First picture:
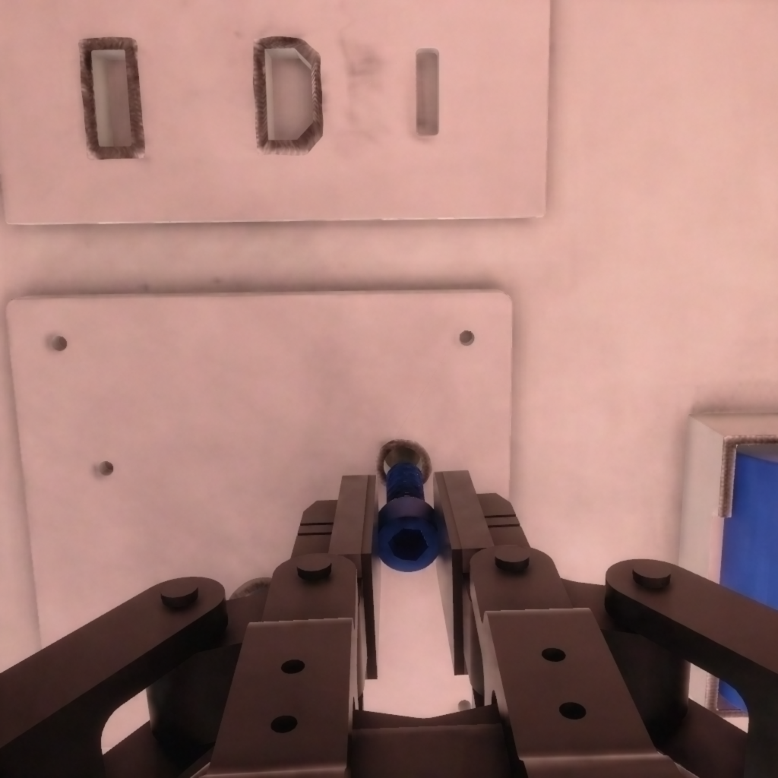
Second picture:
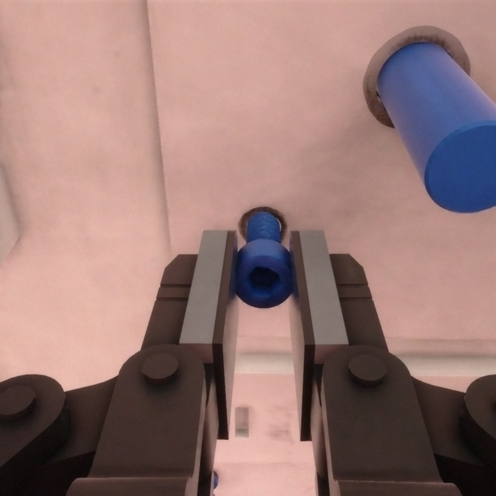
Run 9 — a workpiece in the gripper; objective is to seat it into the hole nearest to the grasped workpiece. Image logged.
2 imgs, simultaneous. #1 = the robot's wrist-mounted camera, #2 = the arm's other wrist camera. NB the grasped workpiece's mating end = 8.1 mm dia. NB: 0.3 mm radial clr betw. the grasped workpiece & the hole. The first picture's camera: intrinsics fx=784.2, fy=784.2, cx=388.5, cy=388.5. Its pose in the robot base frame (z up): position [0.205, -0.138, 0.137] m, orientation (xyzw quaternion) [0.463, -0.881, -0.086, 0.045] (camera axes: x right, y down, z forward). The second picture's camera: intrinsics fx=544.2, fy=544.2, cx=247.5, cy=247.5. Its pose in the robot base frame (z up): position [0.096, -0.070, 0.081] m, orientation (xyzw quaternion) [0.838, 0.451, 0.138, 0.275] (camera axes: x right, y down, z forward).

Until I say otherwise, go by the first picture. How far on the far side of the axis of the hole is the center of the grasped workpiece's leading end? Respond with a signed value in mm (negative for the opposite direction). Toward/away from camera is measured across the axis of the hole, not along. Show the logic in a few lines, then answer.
The first picture: leading end at [404, 477], hole at [403, 465]
The second picture: leading end at [263, 226], hole at [263, 227]
Let g be the gap along the axis, d the offset away from the first picture's camera, and s the offset to the right in the first picture
s ≈ 0.1 mm
In the first picture it looks 2.6 mm out along the axis: 0.29 g + 0.96 d = 2.6
In the second picture it looks -0.2 mm out along the axis: 0.56 g - 0.83 d + 0.02 s = -0.2
Solving: g = 2.5 mm, d = 1.9 mm
Final answer: 1.9

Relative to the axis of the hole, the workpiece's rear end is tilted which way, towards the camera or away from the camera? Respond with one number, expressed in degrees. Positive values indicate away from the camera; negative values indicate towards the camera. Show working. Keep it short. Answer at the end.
Leading end at [404, 477]
20 mm back along its center line: [406, 523]
If it were straight, that would be at [406, 508]
The difference has a component of 15.9 px away from the camera
At about 4.74 px/mm, that's 15.9 / 4.74 = 3.4 mm
Its rear end leans asin(3.4 / 20) = 10° that way, so its leading end points towards the camera
Final answer: 10
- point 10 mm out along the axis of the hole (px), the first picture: [403, 479]
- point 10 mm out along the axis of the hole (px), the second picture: [264, 250]
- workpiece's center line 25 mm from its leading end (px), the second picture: [263, 275]
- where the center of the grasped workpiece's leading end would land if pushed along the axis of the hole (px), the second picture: [263, 221]
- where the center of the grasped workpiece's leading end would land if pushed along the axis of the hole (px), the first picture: [403, 474]

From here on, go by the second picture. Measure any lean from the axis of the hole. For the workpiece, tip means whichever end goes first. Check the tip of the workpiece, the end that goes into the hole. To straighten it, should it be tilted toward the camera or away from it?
Toward the camera

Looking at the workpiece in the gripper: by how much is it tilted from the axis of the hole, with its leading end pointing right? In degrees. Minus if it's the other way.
0
